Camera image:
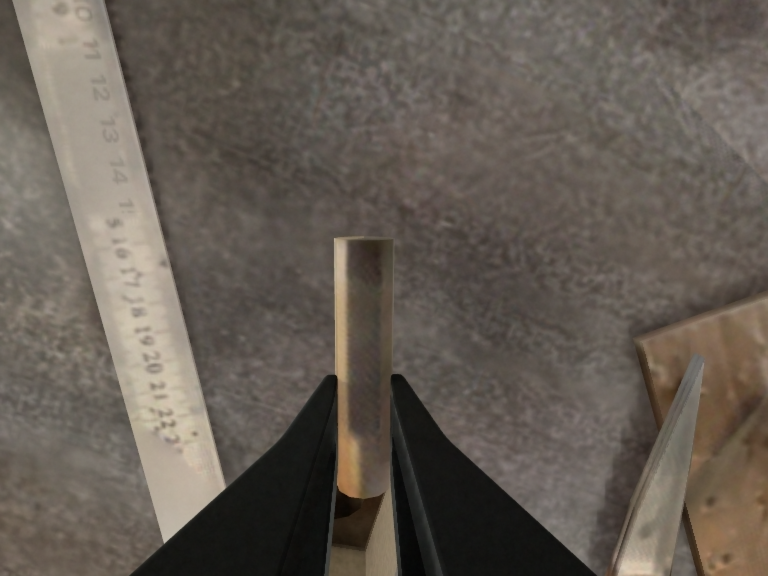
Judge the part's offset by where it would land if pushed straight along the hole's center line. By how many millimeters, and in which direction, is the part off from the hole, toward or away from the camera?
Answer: 1.1 mm toward the camera
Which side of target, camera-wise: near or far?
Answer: Near.
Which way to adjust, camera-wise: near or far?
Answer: Far.
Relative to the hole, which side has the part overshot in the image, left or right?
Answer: Right
